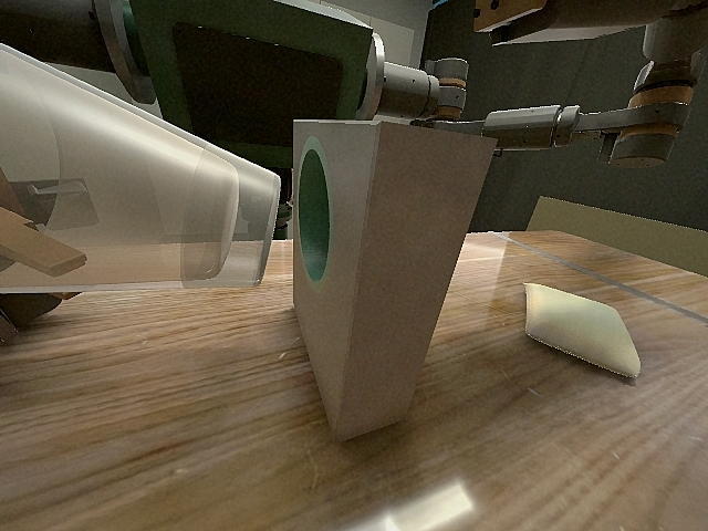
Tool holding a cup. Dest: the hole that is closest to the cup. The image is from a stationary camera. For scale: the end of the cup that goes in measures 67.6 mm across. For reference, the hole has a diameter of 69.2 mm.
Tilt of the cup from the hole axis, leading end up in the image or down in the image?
down
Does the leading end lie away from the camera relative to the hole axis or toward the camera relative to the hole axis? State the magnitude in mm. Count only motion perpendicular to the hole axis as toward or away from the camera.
Can't tell exactly from this view: somewhere between 2.0 mm away and 14.0 mm away. A closer look or another angle would help.
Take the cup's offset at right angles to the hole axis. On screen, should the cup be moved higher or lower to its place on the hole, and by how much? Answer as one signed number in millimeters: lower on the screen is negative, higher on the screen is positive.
+6.8 mm
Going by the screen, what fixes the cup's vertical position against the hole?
Bring it higher
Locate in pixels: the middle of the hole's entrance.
[310, 218]
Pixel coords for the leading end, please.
[269, 232]
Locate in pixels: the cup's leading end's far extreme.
[266, 231]
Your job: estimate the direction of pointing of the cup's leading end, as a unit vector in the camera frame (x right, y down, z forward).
[0.91, 0.17, 0.39]
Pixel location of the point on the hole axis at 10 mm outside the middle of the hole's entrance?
[291, 218]
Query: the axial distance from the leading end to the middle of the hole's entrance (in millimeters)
21.5
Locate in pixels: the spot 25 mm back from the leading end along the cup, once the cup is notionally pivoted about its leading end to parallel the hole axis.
[216, 233]
